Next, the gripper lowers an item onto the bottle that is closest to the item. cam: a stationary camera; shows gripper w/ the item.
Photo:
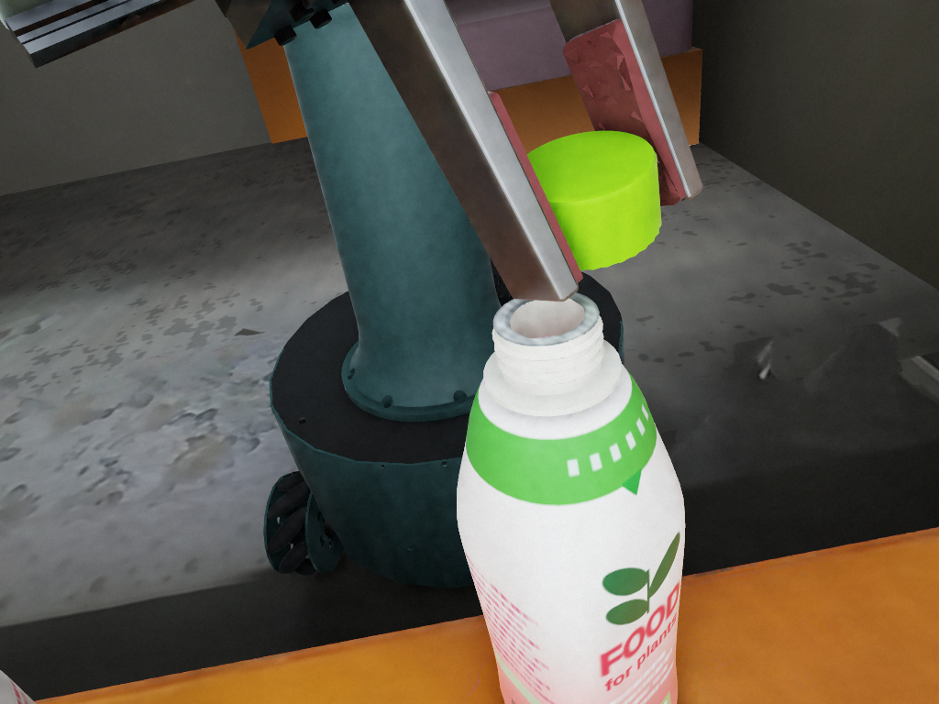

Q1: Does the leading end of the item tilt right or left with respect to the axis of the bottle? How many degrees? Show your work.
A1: Leading end at (589, 228)
10 mm back along its center line: (583, 189)
If it were straight, that would be at (586, 186)
The difference has a component of 3.0 px left
At about 4.7 px/mm, that's 3.0 / 4.7 = 0.6 mm
Its tail end leans asin(0.6 / 10) = 3° that way, so its leading end points right
Answer: right, 3 degrees
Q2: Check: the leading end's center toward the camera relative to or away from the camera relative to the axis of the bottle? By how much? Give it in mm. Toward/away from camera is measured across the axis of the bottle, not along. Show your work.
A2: Leading end at (589, 228), bottle at (545, 316)
Gap along the axis ≈ 18.0 mm
Pushed straight on, it lands at (593, 297)
Its miss has a component of 14.1 px away from the camera
Scale that way ≈ 2.12 px/mm
Offset = 14.1 / 2.12 = 6.7 mm
Answer: away, 6.7 mm
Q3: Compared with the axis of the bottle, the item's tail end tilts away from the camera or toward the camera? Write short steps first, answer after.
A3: If it were straight, the item would be seen about 66° from end-on
It's seen about 57° from end-on
Its tail end leans 66 - 57 = 9° toward the camera, so its leading end points away from the camera
Answer: toward
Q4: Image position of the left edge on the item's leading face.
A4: (520, 240)
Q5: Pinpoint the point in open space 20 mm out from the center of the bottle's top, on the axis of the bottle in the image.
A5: (536, 238)
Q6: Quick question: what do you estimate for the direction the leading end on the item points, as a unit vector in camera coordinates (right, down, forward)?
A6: [0.24, 0.71, 0.66]
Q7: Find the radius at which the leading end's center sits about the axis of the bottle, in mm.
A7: 13.5 mm
